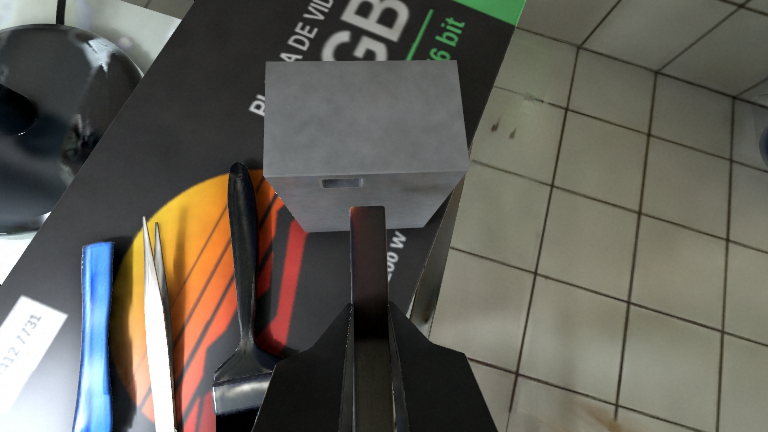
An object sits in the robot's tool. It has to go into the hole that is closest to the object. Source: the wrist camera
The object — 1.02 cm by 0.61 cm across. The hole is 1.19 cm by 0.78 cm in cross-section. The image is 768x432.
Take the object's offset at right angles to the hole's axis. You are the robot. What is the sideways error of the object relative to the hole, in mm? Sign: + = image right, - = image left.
+7 mm

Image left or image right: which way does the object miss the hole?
Image right

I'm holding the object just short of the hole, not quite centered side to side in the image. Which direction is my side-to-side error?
Rightward.
